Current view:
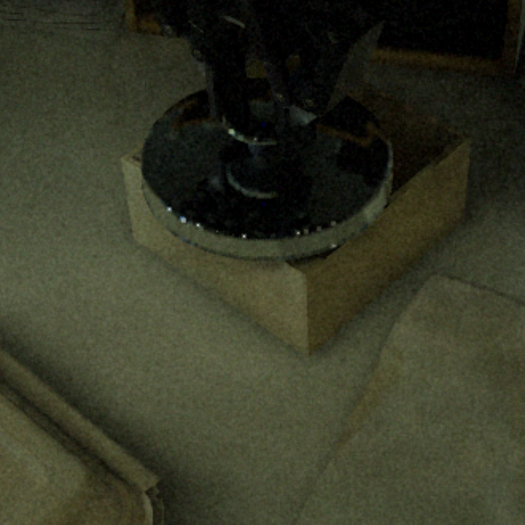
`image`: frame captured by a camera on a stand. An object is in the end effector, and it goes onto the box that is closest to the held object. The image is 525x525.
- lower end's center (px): [265, 174]
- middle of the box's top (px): [294, 146]
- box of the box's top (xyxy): [120, 39, 472, 276]
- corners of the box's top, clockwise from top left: [120, 157], [282, 39], [472, 135], [308, 276]
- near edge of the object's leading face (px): [268, 261]
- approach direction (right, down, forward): [0.10, 0.74, 0.67]
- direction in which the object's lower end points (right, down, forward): [0.07, 0.77, 0.63]
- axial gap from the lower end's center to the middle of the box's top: 4.1 mm
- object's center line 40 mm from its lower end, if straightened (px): [262, 115]
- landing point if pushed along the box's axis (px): [266, 180]
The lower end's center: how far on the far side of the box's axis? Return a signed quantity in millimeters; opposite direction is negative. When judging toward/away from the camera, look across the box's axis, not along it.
-25.0
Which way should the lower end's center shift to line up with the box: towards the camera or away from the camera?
away
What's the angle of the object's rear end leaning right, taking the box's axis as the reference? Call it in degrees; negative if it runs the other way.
2
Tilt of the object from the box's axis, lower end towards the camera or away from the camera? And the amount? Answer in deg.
towards, 3°
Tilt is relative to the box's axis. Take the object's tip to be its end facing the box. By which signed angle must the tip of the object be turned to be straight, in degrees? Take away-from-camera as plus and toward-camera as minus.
+3°
